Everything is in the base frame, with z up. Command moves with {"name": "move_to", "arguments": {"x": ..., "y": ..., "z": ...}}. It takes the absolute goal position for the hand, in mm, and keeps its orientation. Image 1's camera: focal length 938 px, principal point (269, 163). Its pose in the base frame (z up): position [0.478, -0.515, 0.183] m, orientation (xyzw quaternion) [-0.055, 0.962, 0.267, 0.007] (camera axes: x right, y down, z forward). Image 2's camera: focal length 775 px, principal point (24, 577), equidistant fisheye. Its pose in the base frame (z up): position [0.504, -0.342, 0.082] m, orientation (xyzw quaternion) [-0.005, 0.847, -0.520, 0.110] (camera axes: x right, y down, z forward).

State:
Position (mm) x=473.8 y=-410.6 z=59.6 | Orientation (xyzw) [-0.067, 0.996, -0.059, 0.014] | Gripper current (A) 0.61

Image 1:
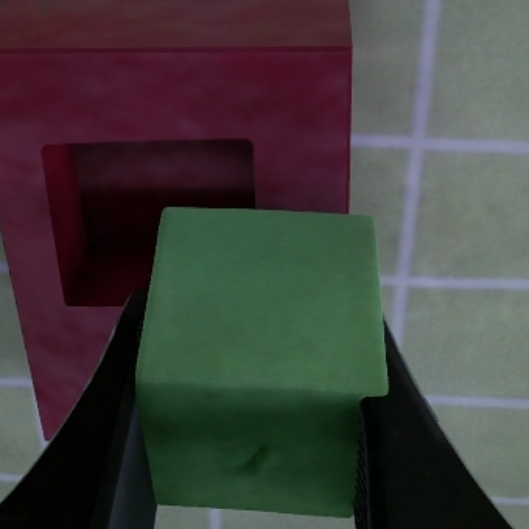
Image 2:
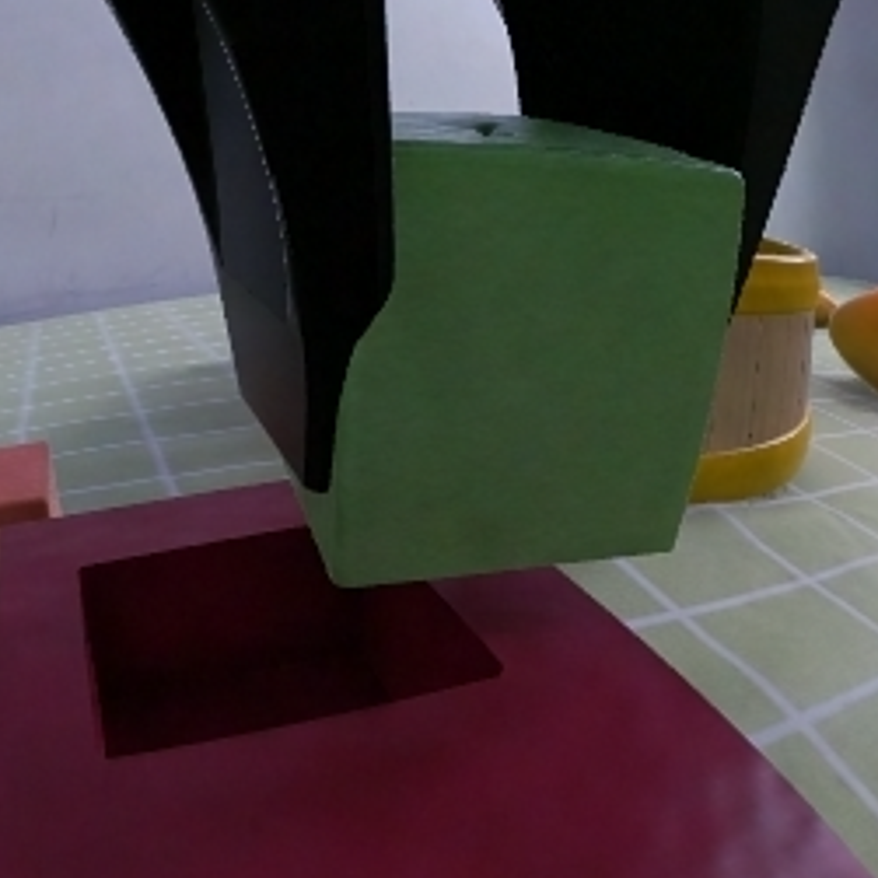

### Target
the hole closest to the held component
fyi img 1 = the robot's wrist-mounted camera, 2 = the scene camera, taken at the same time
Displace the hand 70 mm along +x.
{"name": "move_to", "arguments": {"x": 543.8, "y": -410.6, "z": 59.6}}
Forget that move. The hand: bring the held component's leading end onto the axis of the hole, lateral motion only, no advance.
{"name": "move_to", "arguments": {"x": 494.8, "y": -410.2, "z": 59.6}}
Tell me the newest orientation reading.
[-0.067, 0.996, -0.059, 0.014]
